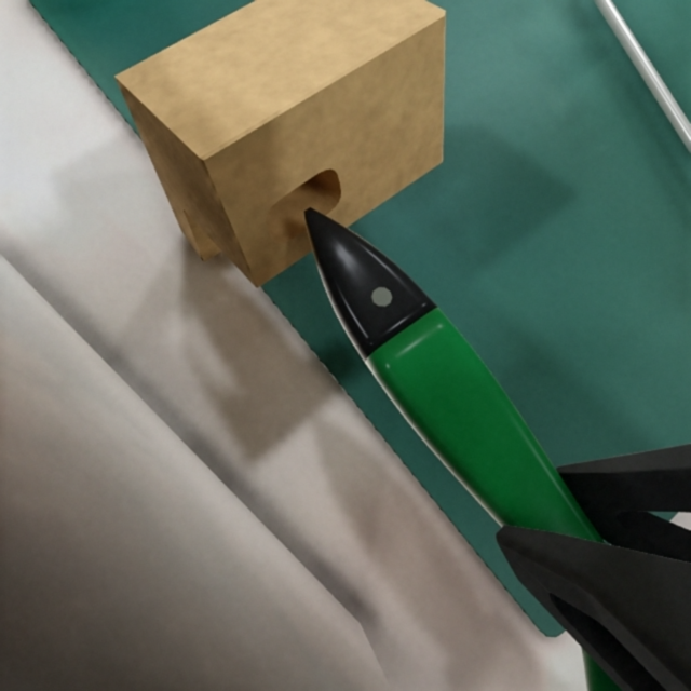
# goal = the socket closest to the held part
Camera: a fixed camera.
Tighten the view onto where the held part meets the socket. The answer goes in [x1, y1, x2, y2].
[210, 100, 560, 450]
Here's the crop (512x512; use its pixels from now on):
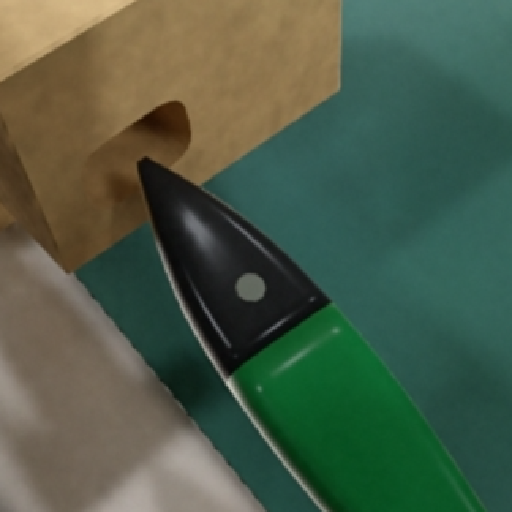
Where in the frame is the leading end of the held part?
(141, 163)
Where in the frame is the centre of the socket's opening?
(138, 156)
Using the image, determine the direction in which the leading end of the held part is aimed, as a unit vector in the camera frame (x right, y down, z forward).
[-0.59, -0.79, 0.17]
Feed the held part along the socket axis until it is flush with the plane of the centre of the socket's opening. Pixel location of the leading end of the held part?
(136, 158)
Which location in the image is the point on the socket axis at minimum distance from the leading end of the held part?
(143, 160)
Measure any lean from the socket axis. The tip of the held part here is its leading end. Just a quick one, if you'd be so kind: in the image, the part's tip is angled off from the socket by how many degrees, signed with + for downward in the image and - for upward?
-10°
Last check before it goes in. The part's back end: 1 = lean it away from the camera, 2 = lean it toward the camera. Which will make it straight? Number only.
2
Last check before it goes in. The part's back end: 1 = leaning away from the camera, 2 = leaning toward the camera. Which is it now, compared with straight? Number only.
1
